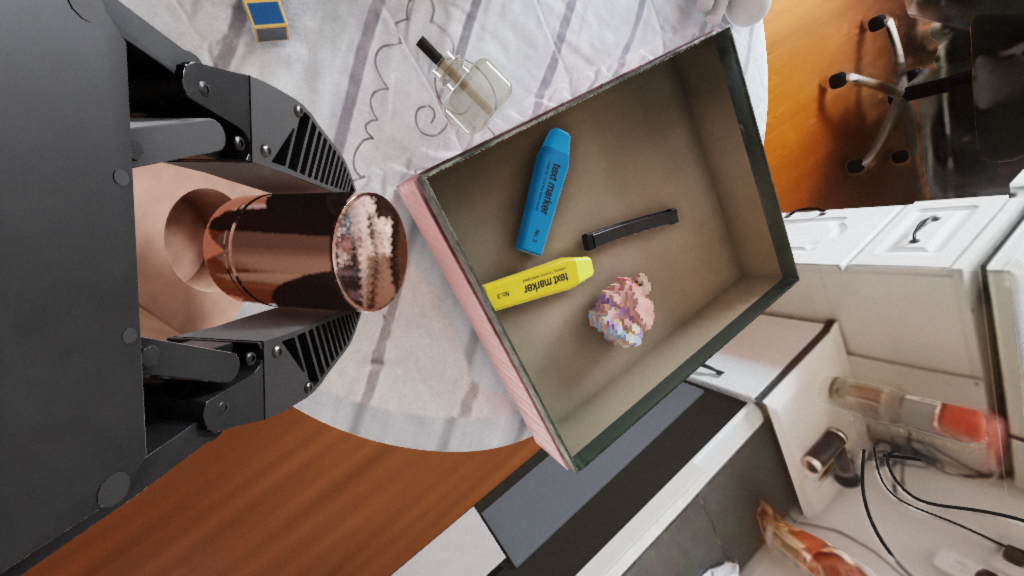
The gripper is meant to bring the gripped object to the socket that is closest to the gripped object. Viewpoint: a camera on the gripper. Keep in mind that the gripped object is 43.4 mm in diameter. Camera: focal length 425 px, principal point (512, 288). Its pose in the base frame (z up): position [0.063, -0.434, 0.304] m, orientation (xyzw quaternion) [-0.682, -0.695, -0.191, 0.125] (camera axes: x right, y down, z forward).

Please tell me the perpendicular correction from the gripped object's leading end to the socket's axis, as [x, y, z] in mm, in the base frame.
[-3.1, 7.7, -11.6]
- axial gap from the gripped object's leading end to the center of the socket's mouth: 32.0 mm

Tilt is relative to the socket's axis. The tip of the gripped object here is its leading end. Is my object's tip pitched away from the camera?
Yes.

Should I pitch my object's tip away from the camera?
No.
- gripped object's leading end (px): (255, 250)
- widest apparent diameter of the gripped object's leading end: 109 px
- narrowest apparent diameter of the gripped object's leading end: 96 px
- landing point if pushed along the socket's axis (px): (184, 247)
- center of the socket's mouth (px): (212, 240)
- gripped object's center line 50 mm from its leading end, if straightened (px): (374, 255)
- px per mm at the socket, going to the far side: 1.9
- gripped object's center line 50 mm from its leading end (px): (359, 252)

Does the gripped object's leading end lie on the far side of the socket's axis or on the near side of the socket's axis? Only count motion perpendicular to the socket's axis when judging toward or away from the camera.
near side

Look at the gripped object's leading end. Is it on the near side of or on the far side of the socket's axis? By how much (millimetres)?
near side, 13.9 mm
